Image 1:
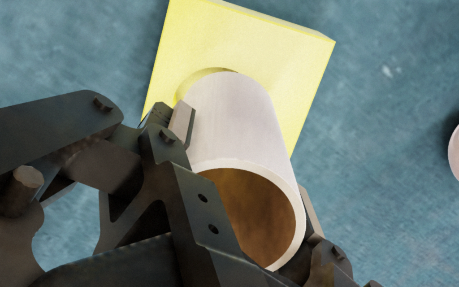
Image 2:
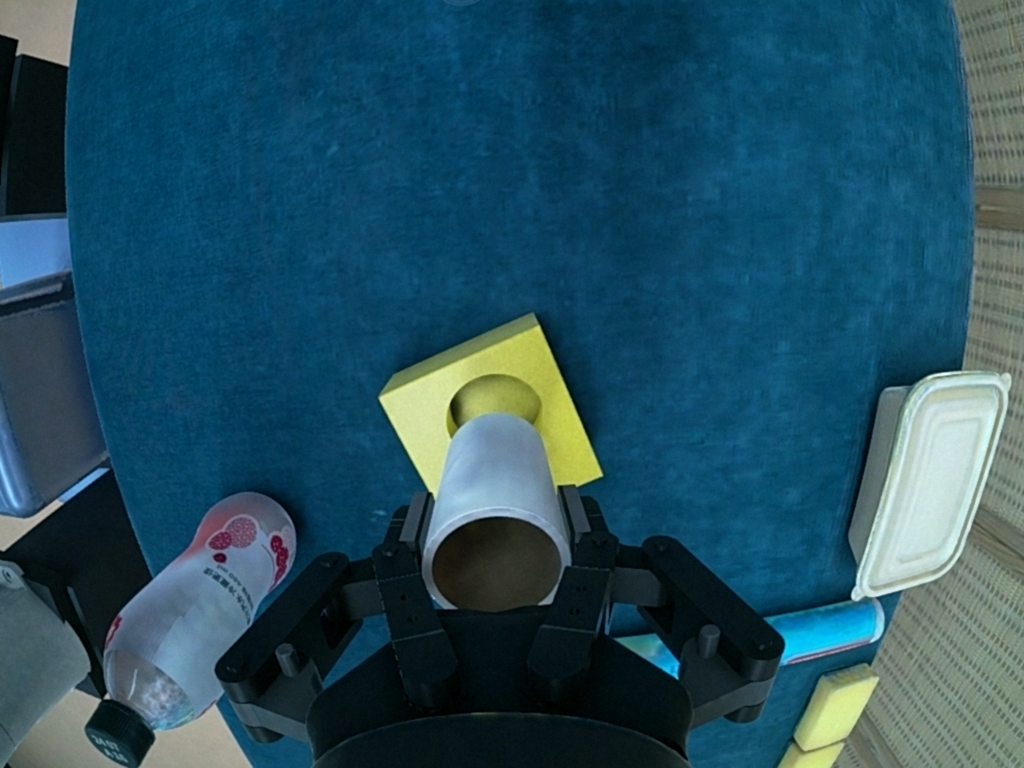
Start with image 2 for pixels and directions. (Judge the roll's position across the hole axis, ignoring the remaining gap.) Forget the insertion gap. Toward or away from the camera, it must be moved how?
Toward the camera

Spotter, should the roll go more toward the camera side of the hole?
Yes

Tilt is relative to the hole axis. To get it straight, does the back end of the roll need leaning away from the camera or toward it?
Away from the camera

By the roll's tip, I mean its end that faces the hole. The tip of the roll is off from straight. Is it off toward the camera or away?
away

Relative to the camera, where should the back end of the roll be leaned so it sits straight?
Away from the camera
